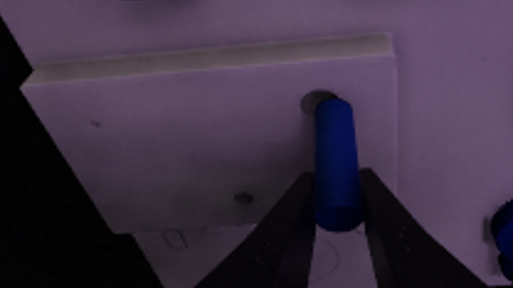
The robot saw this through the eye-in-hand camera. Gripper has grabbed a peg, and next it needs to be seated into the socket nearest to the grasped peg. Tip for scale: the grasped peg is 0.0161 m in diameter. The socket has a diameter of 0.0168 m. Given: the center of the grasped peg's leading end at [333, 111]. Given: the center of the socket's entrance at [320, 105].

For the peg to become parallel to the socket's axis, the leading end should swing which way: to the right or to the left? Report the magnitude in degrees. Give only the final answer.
0°
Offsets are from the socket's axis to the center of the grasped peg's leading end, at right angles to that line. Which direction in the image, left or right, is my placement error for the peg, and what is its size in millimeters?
Right, 5.4 mm
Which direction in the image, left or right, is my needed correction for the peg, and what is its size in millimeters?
Left, 5.4 mm
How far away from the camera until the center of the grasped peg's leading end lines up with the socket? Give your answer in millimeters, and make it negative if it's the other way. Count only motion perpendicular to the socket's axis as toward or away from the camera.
-2.0
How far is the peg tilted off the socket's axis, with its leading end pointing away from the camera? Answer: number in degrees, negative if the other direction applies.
0
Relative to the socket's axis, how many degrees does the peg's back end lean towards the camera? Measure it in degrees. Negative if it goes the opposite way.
0
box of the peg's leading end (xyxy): [314, 97, 352, 125]
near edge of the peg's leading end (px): [333, 97]
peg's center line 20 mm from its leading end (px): [335, 149]
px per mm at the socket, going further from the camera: 1.8
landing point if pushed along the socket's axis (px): [333, 108]
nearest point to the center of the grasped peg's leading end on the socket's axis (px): [320, 108]
